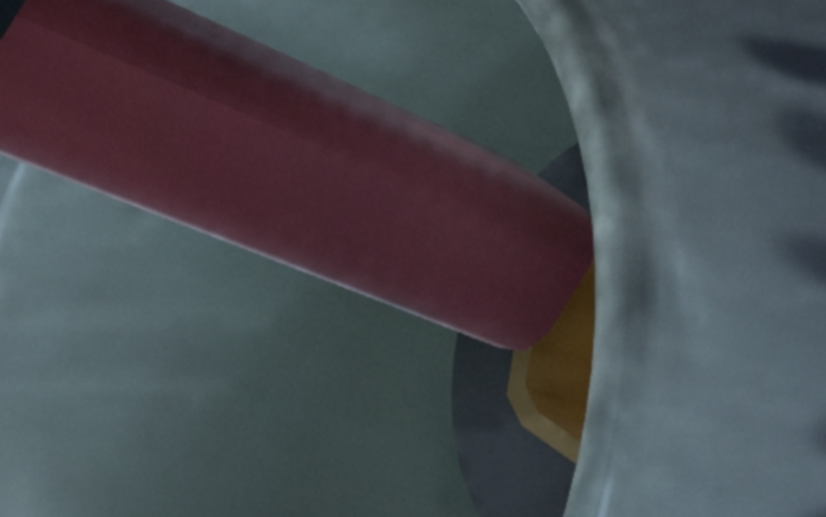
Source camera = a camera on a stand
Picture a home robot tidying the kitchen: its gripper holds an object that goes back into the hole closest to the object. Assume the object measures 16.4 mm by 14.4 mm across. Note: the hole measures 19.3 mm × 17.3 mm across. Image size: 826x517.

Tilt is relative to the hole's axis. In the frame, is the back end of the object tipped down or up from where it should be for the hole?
up
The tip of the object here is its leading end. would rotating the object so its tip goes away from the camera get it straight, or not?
no
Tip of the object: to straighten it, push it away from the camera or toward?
Toward
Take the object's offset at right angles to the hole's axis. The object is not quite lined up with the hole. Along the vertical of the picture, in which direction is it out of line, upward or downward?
Upward
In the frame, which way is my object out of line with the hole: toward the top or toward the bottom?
top
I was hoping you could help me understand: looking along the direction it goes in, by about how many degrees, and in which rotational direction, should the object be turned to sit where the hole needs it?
5° counterclockwise
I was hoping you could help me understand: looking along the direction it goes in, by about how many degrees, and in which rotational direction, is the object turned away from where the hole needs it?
5° clockwise
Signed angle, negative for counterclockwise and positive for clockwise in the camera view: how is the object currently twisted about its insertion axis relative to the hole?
5°
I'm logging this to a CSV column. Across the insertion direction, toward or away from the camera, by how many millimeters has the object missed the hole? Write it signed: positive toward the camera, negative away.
4
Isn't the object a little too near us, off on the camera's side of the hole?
Yes
